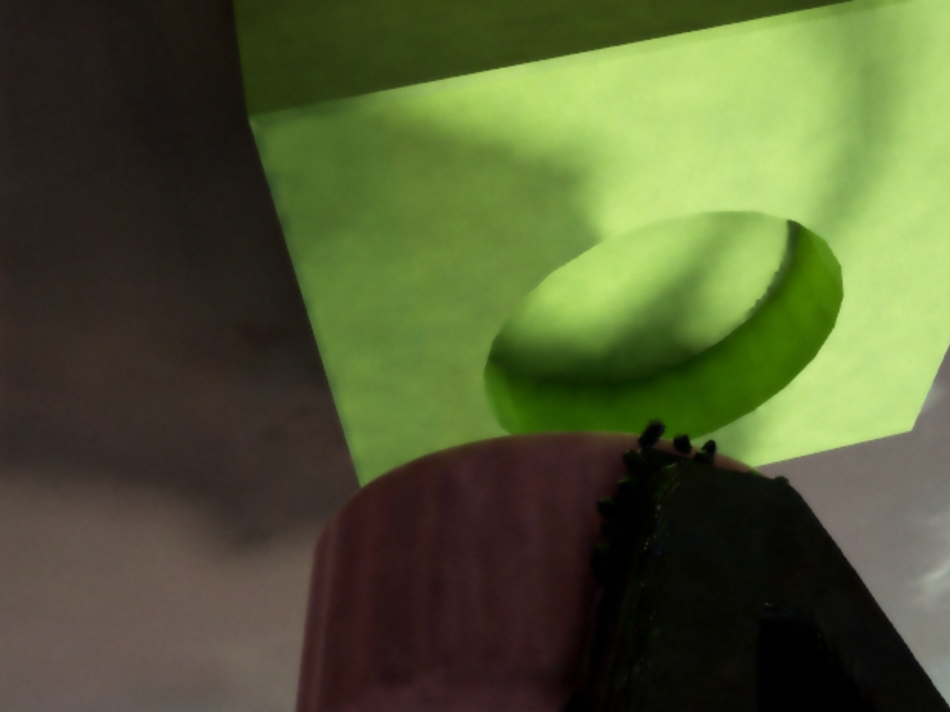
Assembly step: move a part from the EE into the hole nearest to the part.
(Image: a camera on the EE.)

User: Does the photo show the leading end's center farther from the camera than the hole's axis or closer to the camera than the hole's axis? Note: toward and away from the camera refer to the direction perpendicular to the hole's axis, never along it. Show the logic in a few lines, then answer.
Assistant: Leading end at (562, 554), hole at (664, 349)
Gap along the axis ≈ 39.1 mm
Pushed straight in, it lands at (485, 295)
Its miss has a component of 112.4 px closer to the camera
Scale that way ≈ 4.42 px/mm
Offset = 112.4 / 4.42 = 25.4 mm
Final answer: Closer

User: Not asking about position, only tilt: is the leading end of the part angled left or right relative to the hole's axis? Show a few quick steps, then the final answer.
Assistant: Leading end at (562, 554)
10 mm back along its center line: (566, 642)
If it were straight, that would be at (587, 639)
The difference has a component of 20.9 px left
At about 9.64 px/mm, that's 20.9 / 9.64 = 2.2 mm
Its back end leans asin(2.2 / 10) = 13° that way, so its leading end points right
Final answer: Right
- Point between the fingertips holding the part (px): (558, 586)
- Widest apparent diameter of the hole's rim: 380 px
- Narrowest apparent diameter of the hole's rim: 218 px
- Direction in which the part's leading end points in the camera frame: [0.00, -0.80, 0.60]
